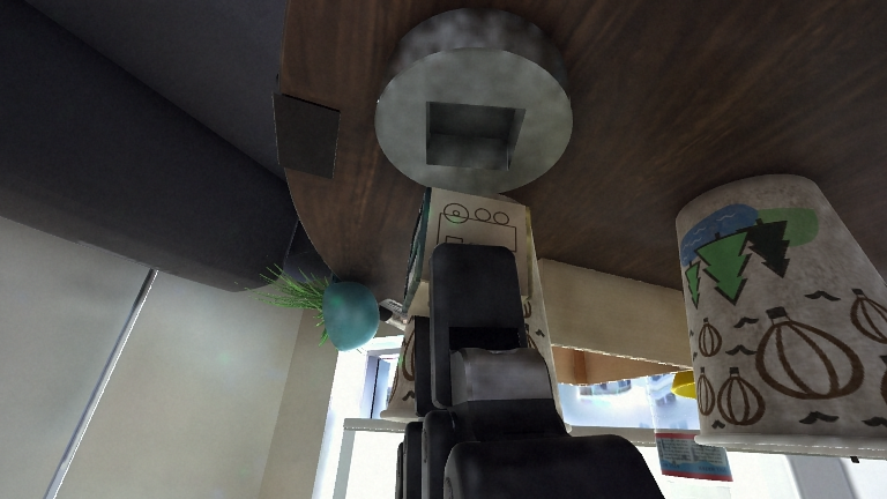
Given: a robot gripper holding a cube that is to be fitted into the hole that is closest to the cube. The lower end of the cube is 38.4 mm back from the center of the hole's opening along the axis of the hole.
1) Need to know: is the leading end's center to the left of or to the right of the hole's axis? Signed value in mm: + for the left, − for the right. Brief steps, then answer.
Leading end at (466, 221), hole at (471, 139)
Gap along the axis ≈ 38.4 mm
Pushed straight in, it lands at (470, 133)
Its miss has a component of 1.0 px to the left
Scale that way ≈ 2.68 px/mm
Offset = 1.0 / 2.68 = 0.4 mm
So: +0.4
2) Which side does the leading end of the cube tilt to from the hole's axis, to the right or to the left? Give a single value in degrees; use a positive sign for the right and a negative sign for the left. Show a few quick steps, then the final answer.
Leading end at (466, 221)
10 mm back along its center line: (464, 248)
If it were straight, that would be at (464, 248)
The difference has a component of 0.3 px to the left
At about 3.24 px/mm, that's 0.3 / 3.24 = 0.1 mm
Its rear end leans asin(0.1 / 10) = 1° that way, so its leading end points to the right
So: +1
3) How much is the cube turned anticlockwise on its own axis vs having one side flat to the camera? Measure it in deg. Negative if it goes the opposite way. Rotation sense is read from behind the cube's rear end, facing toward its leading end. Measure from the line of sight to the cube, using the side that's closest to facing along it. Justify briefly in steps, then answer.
Across its leading end, its midline runs from (418, 212) to (512, 229)
Square to the camera, that would run from (418, 218) to (515, 223)
So it's rolled about 14° clockwise
So: -14
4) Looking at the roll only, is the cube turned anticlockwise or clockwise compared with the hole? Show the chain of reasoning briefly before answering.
Across its leading end, its midline runs from (418, 212) to (512, 229)
Matched to the hole, that would run from (418, 216) to (514, 225)
So it's rolled about 10° clockwise
So: Clockwise
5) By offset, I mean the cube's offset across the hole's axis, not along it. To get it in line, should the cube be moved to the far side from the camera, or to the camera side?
To the far side from the camera, 3.4 mm.
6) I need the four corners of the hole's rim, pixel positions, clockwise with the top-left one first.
(425, 101), (526, 109), (508, 171), (426, 164)
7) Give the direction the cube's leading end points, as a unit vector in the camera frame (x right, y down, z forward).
[0.08, -0.88, 0.47]
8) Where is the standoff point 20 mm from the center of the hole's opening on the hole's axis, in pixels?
(469, 182)
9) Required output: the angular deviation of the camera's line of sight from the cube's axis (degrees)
57°
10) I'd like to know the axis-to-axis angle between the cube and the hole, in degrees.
1°
